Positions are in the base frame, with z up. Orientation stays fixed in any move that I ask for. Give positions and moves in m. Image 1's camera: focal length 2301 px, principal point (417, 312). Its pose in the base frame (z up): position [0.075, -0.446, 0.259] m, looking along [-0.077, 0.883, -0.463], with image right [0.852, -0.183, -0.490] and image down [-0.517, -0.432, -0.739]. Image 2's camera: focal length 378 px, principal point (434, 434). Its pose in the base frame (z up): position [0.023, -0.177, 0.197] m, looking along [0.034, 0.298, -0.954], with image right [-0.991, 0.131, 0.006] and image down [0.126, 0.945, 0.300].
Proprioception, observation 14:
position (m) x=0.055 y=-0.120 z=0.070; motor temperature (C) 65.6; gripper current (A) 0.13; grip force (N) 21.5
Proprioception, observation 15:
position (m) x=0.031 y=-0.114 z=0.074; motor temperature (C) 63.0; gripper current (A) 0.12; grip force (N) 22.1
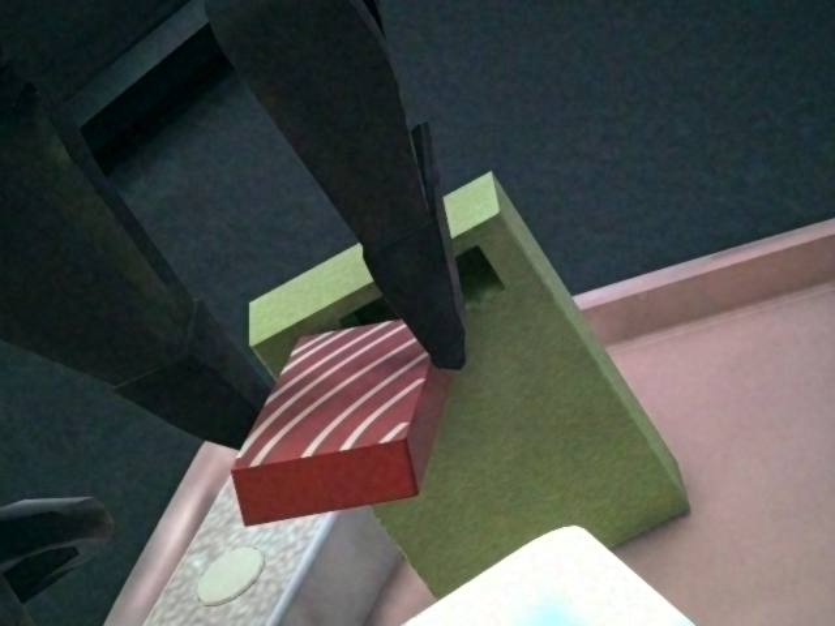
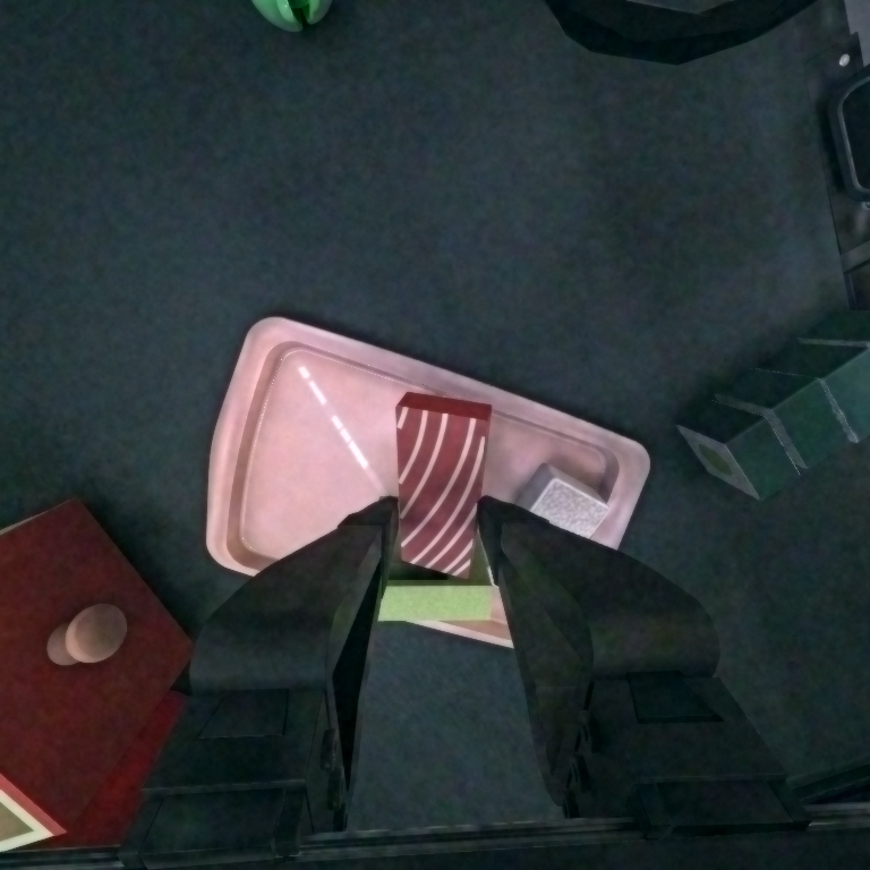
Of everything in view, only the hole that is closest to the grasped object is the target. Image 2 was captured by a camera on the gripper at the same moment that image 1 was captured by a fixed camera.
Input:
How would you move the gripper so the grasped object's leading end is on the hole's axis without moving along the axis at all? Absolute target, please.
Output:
x=0.041 y=-0.115 z=0.076
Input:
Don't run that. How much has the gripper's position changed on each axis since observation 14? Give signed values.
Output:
x=-0.024 y=0.006 z=0.004
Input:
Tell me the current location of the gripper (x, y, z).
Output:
x=0.031 y=-0.114 z=0.074
